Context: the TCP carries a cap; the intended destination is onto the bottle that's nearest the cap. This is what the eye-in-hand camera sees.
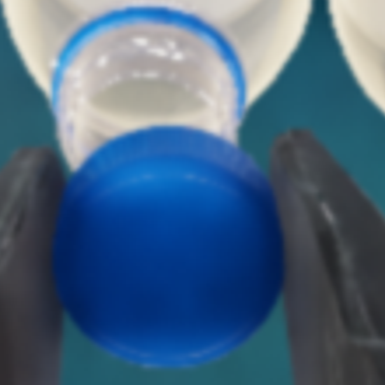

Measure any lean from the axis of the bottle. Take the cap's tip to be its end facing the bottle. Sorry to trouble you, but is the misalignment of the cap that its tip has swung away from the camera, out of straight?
Yes

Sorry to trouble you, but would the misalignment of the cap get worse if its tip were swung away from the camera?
Yes

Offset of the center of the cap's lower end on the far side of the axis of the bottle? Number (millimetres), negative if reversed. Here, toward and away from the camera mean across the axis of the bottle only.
2.4

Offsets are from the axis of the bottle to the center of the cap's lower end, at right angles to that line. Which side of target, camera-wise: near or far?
Far.

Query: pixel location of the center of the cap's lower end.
(168, 230)

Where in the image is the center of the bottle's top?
(146, 142)

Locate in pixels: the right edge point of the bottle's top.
(230, 145)

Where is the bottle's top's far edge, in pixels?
(144, 209)

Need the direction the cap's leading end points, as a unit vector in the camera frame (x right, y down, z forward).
[-0.02, -0.46, 0.89]

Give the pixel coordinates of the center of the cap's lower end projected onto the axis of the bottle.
(143, 216)

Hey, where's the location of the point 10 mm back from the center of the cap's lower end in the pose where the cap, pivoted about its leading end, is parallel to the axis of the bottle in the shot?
(168, 278)

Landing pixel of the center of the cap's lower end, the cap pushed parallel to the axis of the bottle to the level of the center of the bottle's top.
(169, 156)
